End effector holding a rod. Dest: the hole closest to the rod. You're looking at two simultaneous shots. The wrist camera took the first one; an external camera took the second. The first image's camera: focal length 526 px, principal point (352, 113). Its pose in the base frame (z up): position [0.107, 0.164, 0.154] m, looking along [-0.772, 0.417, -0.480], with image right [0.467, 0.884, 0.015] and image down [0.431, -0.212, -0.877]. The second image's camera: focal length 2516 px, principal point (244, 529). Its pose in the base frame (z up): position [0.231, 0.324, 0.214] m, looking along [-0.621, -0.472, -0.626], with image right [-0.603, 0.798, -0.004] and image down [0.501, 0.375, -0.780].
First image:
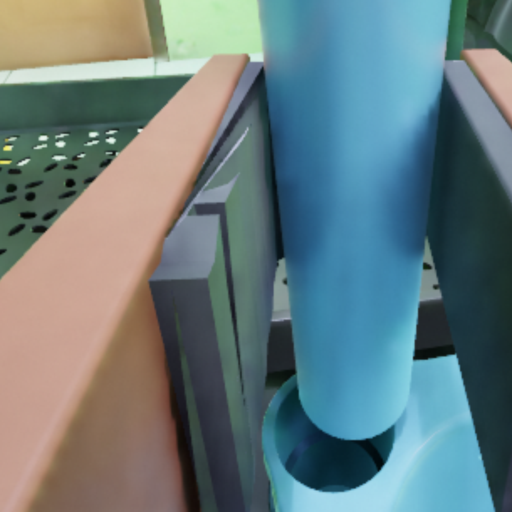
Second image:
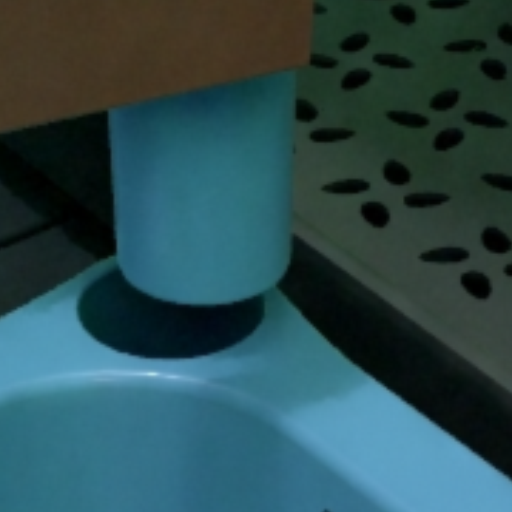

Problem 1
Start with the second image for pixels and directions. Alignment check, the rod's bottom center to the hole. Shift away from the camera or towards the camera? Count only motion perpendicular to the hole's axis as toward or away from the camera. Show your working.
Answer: The second image: bottom at (204, 266), hole at (171, 304)
The first image: bottom at (353, 388), hole at (334, 424)
Let g be the gap along the axis, d the offset away from the second image's camera, and s the offset to the right in the second image
s ≈ 3.5 mm
In the second image it looks 3.8 mm out along the axis: 0.83 g + 0.55 d = 3.8
In the first image it looks 3.1 mm across the axis (right is positive): -0.9 d + 0.43 s = 3.1
Solving: g = 5.8 mm, d = -1.8 mm
So: away
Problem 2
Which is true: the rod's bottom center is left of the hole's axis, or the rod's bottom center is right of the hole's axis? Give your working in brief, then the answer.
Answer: Bottom at (204, 266), hole at (171, 304)
Gap along the axis ≈ 5.7 mm
Pushed straight in, it lands at (205, 313)
Its miss has a component of 33.9 px right
Scale that way ≈ 9.68 px/mm
Offset = 33.9 / 9.68 = 3.5 mm
So: right
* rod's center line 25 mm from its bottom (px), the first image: (353, 274)
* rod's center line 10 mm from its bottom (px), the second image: (202, 180)
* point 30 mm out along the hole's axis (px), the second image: (164, 43)
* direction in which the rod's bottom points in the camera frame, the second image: [0.01, 0.79, 0.61]
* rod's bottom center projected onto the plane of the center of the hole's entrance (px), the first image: (353, 409)
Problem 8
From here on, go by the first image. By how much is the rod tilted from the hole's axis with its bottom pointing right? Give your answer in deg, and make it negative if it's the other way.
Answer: 1
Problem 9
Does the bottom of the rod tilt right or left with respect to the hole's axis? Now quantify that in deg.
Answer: 1 degree right
